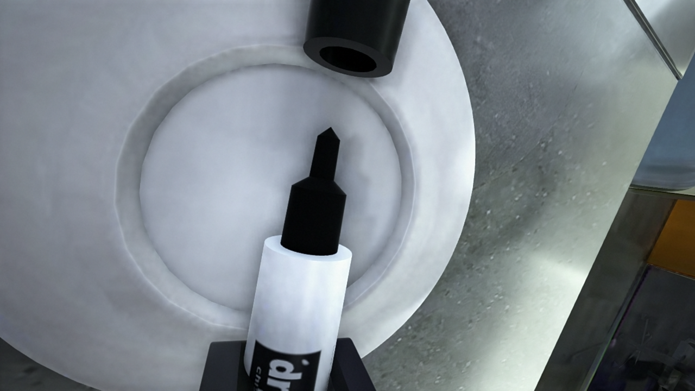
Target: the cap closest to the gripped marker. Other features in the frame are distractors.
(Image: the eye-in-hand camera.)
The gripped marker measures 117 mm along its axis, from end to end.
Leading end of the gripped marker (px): (330, 126)
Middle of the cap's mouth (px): (348, 60)
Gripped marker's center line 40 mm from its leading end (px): (290, 350)
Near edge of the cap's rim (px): (350, 48)
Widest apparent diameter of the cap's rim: 59 px
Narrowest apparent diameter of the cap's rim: 22 px
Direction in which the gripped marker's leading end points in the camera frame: [0.18, -0.98, -0.04]
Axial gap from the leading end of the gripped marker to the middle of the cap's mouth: 12.5 mm
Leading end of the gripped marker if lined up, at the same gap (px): (334, 129)
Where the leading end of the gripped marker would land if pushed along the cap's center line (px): (346, 49)
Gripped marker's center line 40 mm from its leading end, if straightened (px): (289, 334)
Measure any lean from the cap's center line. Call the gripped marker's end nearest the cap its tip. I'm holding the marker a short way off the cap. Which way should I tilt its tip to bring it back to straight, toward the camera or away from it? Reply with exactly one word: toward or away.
toward
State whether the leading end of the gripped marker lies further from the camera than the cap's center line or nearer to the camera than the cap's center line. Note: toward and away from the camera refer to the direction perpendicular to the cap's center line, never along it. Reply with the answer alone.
Nearer
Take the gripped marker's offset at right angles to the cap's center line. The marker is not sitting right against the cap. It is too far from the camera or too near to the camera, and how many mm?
Too near to the camera, by 4.3 mm.
